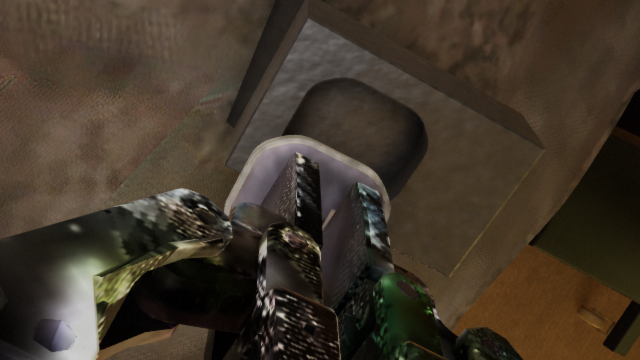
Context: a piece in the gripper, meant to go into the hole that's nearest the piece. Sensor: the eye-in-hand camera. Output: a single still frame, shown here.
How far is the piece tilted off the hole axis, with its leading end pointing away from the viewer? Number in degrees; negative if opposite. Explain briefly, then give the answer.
Leading end at [307, 208]
10 mm back along its center line: [310, 222]
If it were straight, that would be at [306, 226]
The difference has a component of 3.3 px toward the viewer
At about 3.51 px/mm, that's 3.3 / 3.51 = 0.9 mm
Its tail end leans asin(0.9 / 10) = 5° that way, so its leading end points away from the viewer
Final answer: 5

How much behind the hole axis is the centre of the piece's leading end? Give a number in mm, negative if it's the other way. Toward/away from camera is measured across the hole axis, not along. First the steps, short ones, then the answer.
Leading end at [307, 208], hole at [354, 144]
Gap along the axis ≈ 38.4 mm
Pushed straight in, it lands at [308, 150]
Its miss has a component of 4.4 px away from the viewer
Scale that way ≈ 2.99 px/mm
Offset = 4.4 / 2.99 = 1.5 mm
Final answer: 1.5

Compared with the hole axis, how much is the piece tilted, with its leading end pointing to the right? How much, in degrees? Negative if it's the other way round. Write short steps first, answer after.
Leading end at [307, 208]
10 mm back along its center line: [310, 222]
If it were straight, that would be at [306, 226]
The difference has a component of 4.5 px to the right
At about 3.99 px/mm, that's 4.5 / 3.99 = 1.1 mm
Its tail end leans asin(1.1 / 10) = 6° that way, so its leading end points to the left
Final answer: -6
